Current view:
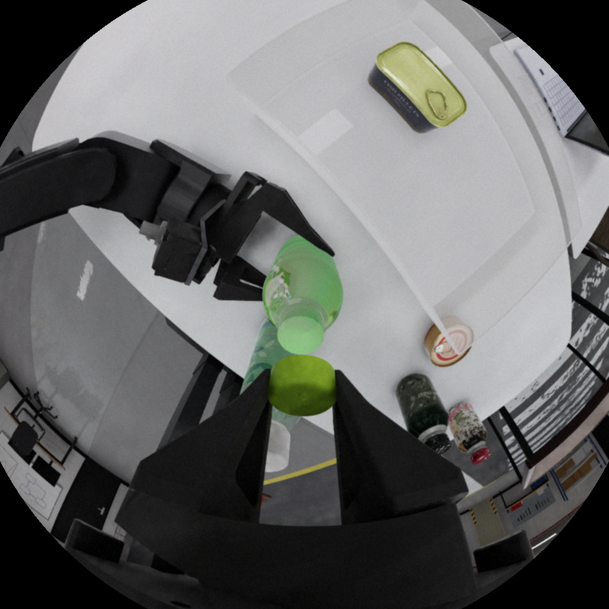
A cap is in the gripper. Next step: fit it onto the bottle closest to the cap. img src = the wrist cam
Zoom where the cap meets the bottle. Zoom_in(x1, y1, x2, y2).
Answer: zoom_in(230, 290, 370, 430)
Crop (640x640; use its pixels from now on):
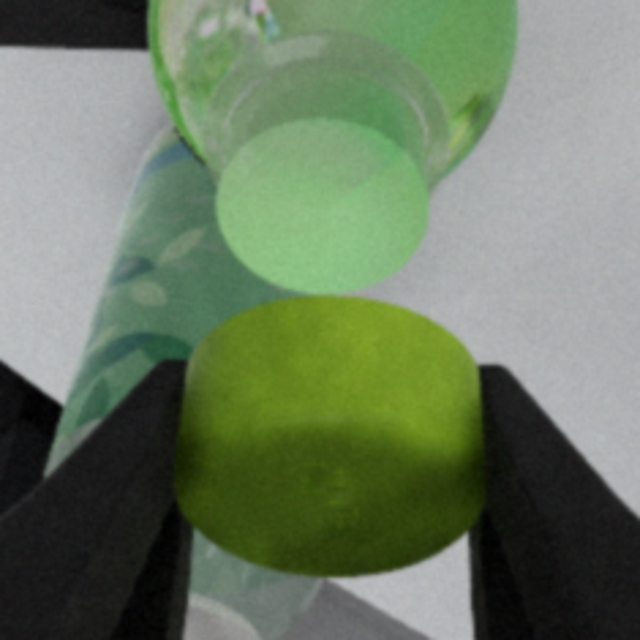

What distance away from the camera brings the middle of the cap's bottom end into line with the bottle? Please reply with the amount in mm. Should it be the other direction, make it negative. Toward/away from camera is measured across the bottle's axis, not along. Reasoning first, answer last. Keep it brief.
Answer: Leading end at x=333, y=396, bottle at x=322, y=211
Gap along the axis ≈ 27.2 mm
Pushed straight on, it lands at x=336, y=241
Its miss has a component of 29.3 px away from the camera
Scale that way ≈ 6.75 px/mm
Offset = 29.3 / 6.75 = 4.3 mm
So: -4.3

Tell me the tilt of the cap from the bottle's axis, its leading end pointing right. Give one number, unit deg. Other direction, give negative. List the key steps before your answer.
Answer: Leading end at x=333, y=396
10 mm back along its center line: x=329, y=477
If it were straight, that would be at x=331, y=468
The difference has a component of 1.0 px left
At about 10.55 px/mm, that's 1.0 / 10.55 = 0.1 mm
Its back end leans asin(0.1 / 10) = 1° that way, so its leading end points right
So: +1

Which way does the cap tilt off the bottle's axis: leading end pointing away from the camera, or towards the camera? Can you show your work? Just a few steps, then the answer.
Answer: If it were straight, the cap would be seen about 44° from end-on
It's seen about 52° from end-on
Its back end leans 52 - 44 = 8° away from the camera, so its leading end points towards the camera
So: Towards
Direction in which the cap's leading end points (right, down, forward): [0.03, -0.56, 0.83]
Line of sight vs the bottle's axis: 34 deg
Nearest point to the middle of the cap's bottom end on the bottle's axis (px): x=315, y=364
